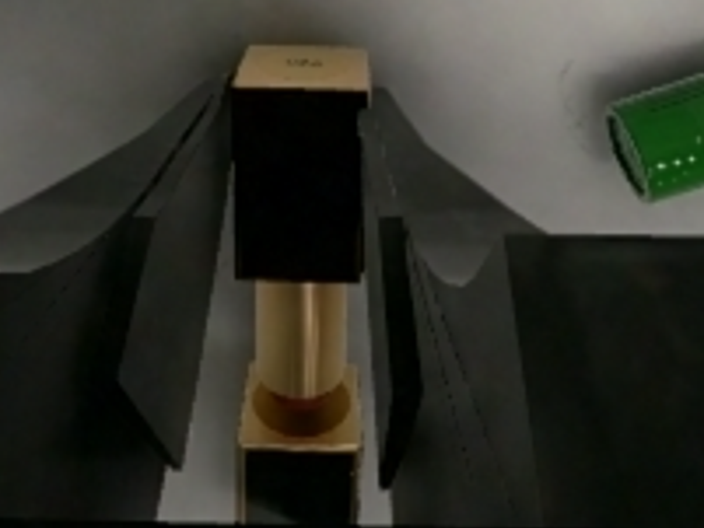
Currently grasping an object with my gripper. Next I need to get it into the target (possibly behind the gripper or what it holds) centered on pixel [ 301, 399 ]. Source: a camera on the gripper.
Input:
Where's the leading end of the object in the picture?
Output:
(300, 389)
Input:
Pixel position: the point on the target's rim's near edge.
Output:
(300, 437)
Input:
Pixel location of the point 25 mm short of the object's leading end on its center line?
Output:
(301, 278)
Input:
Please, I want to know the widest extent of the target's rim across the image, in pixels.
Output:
98
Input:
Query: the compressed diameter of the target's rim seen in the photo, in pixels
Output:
71
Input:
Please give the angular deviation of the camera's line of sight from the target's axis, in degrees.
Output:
50
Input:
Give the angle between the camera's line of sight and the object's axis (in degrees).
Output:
50
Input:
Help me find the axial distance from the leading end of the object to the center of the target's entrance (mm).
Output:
1.1
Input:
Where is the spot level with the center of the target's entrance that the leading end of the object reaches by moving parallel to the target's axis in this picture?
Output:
(300, 394)
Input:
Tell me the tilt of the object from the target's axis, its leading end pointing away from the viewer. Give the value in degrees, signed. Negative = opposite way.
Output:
1
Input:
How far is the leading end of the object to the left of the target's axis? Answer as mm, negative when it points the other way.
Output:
0.3
